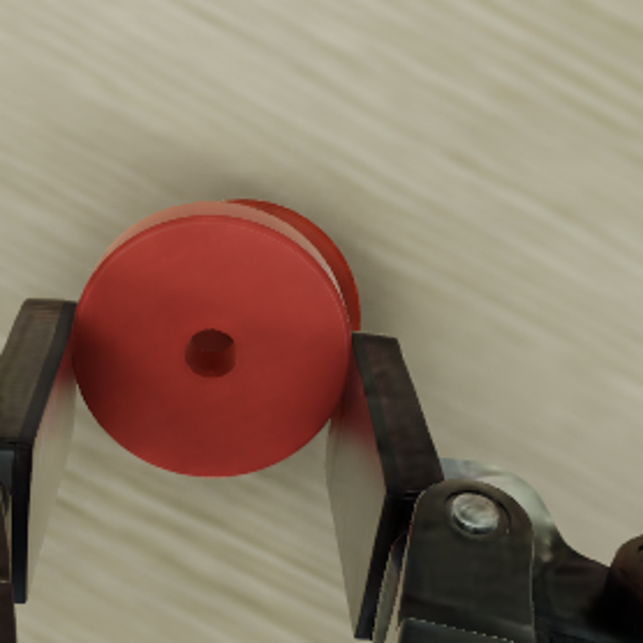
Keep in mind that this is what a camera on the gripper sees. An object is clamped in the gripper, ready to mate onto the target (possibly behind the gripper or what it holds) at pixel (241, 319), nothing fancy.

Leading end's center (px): (212, 329)
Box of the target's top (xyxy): [124, 199, 361, 437]
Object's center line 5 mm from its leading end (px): (212, 341)
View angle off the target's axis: 7°
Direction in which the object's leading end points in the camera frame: [0.00, -0.31, 0.95]

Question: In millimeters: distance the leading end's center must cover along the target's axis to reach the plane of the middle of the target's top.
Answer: Unclear from nearly end-on: about 8 to 25 mm. A look from the side would settle it.
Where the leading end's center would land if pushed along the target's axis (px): (218, 316)
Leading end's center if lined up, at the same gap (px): (238, 333)

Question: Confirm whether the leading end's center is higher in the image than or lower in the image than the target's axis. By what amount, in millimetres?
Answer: 0 mm

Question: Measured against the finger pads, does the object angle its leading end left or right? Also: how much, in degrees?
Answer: 1° right

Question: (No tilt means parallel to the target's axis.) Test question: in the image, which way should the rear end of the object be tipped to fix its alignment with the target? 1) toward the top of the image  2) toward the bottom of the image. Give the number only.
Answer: 1

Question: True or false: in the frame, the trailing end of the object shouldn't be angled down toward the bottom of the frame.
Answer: True
